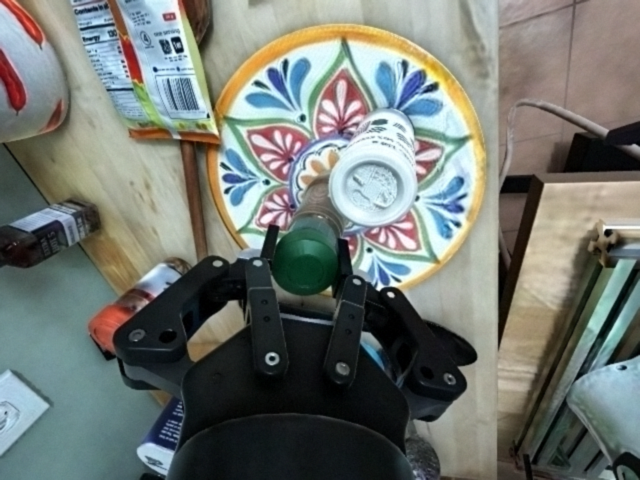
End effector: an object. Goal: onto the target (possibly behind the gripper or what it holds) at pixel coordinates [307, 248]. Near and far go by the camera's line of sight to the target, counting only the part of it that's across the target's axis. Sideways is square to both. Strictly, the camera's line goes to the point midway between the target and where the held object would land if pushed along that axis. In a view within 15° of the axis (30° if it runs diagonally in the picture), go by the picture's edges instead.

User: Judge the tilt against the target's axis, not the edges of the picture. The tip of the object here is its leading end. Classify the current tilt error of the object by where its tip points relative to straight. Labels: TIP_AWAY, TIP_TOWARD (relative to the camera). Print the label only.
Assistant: TIP_AWAY
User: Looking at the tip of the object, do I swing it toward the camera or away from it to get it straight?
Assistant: Toward
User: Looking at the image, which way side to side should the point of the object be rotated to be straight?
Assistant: Right
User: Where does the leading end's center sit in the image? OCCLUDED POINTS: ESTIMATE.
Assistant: [305, 256]
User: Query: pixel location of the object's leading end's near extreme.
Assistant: [315, 229]
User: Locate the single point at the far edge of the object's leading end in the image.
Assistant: [295, 280]
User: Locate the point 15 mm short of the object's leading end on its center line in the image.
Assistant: [305, 269]
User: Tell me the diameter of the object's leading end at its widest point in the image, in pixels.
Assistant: 62 px
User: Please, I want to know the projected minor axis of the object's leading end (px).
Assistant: 53 px
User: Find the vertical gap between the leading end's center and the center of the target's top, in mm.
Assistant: 9 mm
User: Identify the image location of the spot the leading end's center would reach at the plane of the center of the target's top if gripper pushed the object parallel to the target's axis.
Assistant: [308, 248]
